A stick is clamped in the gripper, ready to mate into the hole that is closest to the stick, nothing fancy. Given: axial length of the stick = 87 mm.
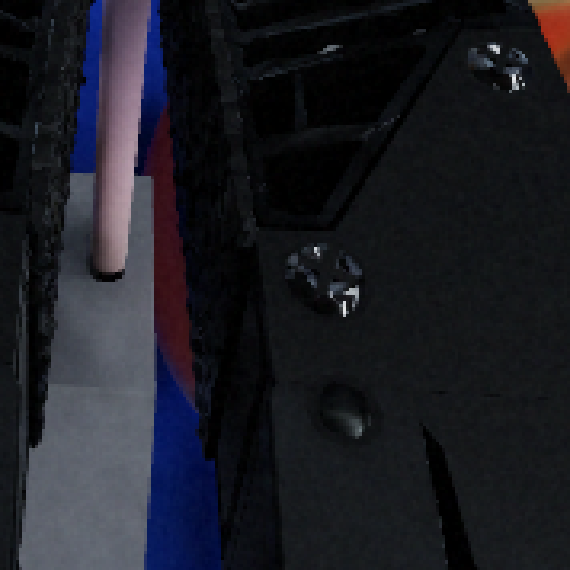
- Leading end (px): (108, 244)
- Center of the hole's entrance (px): (106, 250)
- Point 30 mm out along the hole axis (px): (109, 106)
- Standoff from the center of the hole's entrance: 3.1 mm
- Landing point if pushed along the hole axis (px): (108, 258)
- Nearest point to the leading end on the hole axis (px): (106, 236)
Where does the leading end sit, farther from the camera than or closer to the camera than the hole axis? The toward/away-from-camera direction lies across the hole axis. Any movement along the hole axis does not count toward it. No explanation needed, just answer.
Closer
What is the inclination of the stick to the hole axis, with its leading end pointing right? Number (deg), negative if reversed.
-1
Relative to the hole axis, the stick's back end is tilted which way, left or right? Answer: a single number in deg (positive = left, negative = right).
-1
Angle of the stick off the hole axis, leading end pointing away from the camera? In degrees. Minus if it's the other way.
12
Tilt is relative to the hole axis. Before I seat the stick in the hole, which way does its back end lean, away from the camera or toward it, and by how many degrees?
Toward the camera, by 12 degrees.
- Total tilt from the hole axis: 12°
